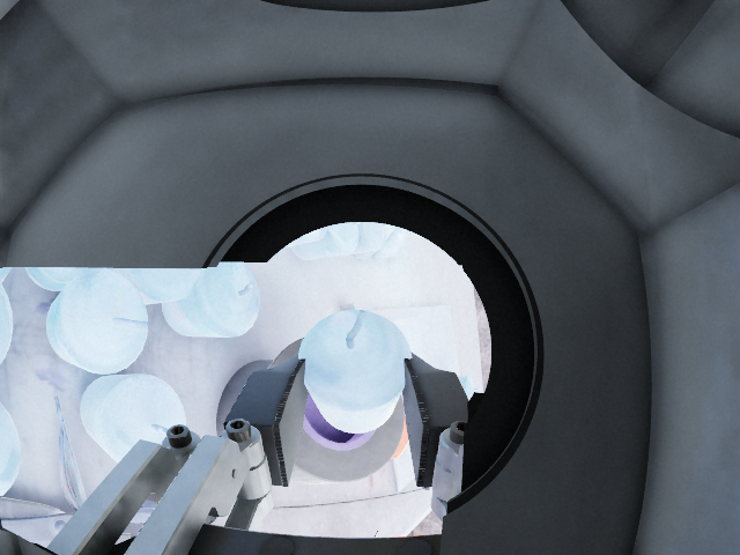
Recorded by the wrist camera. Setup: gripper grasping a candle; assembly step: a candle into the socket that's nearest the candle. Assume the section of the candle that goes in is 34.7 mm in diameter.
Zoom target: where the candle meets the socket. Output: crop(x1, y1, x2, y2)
crop(250, 200, 530, 480)
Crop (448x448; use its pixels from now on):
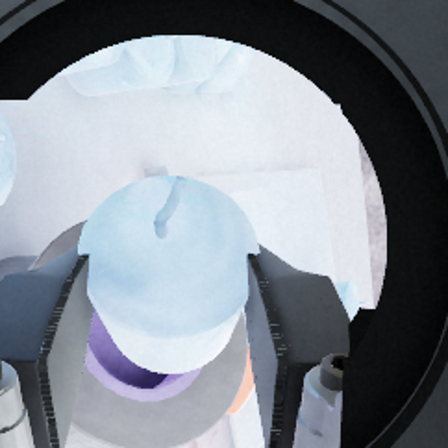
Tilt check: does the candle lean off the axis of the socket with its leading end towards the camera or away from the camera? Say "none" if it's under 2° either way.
away
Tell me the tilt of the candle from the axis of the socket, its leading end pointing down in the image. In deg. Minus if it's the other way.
18
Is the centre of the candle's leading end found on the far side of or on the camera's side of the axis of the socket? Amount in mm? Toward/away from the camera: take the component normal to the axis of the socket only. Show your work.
Leading end at (171, 316), socket at (144, 327)
Gap along the axis ≈ 13.6 mm
Pushed straight in, it lands at (149, 327)
Its miss has a component of 4.9 px away from the camera
Scale that way ≈ 3.05 px/mm
Offset = 4.9 / 3.05 = 1.6 mm
Final answer: 1.6 mm to the far side
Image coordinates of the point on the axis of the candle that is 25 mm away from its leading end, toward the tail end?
(169, 279)
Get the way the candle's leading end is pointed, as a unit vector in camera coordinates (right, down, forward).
[-0.02, 0.62, 0.78]
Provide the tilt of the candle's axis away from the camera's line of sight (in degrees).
20
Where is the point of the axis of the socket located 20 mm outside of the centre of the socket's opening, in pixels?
(176, 310)
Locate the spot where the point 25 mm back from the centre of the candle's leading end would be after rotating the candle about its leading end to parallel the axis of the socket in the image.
(220, 289)
